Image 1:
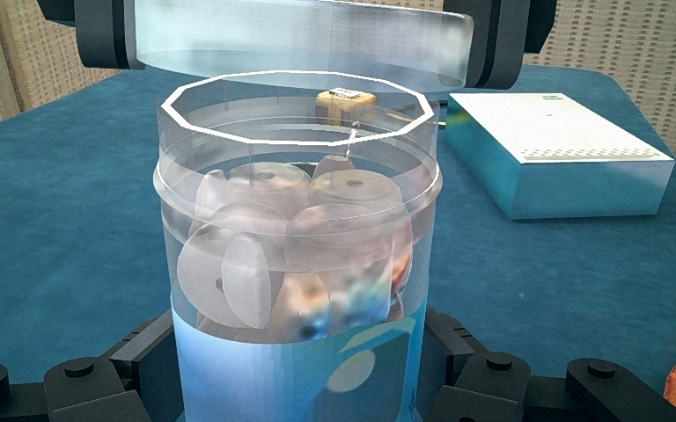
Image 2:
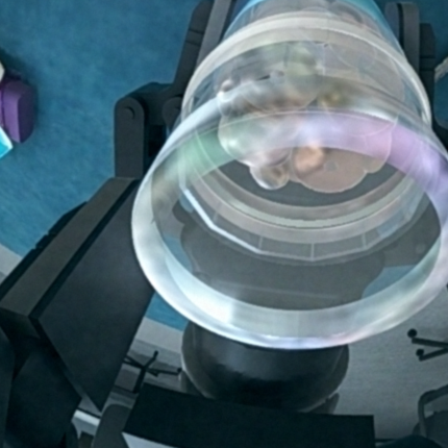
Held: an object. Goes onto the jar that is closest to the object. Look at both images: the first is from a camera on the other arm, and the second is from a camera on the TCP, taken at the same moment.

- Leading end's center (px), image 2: (302, 222)
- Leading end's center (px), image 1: (304, 67)
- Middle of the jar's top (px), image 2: (305, 184)
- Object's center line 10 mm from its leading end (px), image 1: (308, 6)
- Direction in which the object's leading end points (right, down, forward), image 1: [-0.09, 0.94, 0.33]
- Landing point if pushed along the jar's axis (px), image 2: (304, 197)
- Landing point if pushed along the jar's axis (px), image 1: (305, 103)
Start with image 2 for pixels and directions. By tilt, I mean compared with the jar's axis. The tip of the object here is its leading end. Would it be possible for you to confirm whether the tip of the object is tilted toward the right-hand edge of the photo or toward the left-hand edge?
It is tilted toward the left-hand edge.
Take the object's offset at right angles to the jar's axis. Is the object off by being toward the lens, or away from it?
Away from the lens, 3 mm.
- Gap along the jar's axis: 7 mm
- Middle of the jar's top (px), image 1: (303, 98)
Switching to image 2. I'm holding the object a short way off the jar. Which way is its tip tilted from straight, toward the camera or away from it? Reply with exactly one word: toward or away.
away
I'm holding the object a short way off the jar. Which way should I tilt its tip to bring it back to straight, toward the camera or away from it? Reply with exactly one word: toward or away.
toward
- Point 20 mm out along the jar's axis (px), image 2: (296, 273)
